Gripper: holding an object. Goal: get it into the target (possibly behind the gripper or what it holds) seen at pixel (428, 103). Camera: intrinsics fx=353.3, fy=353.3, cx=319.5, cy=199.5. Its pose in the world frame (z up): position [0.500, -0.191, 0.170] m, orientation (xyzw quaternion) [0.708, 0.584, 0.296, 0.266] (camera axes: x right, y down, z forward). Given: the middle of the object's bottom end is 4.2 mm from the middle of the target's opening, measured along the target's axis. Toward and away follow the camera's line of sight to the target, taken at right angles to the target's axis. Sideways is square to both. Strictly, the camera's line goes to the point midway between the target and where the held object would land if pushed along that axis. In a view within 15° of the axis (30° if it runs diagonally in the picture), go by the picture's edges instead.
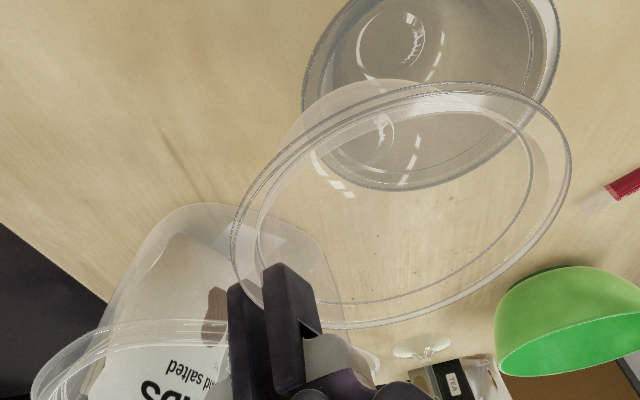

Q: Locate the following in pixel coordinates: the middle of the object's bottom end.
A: (355, 141)
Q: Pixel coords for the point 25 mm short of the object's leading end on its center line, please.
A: (374, 182)
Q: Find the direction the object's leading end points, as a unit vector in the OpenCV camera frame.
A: [-0.19, -0.68, 0.71]
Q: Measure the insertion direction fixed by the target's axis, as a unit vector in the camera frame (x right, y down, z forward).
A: [-0.11, -0.72, 0.68]
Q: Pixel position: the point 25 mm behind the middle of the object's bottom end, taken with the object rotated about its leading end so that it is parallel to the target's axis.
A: (368, 185)
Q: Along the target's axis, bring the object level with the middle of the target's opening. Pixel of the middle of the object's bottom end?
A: (353, 135)
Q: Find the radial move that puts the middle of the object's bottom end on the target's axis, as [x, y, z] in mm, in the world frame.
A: [-8.9, 29.6, 0.0]
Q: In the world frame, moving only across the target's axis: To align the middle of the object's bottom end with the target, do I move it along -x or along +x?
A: -x
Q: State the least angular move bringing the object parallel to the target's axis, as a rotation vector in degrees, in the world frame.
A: [5, 2, 0]
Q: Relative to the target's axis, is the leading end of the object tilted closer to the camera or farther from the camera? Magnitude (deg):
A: 0°
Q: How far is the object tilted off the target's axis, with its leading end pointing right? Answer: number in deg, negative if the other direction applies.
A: -5
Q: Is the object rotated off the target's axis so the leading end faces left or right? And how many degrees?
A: 5° left
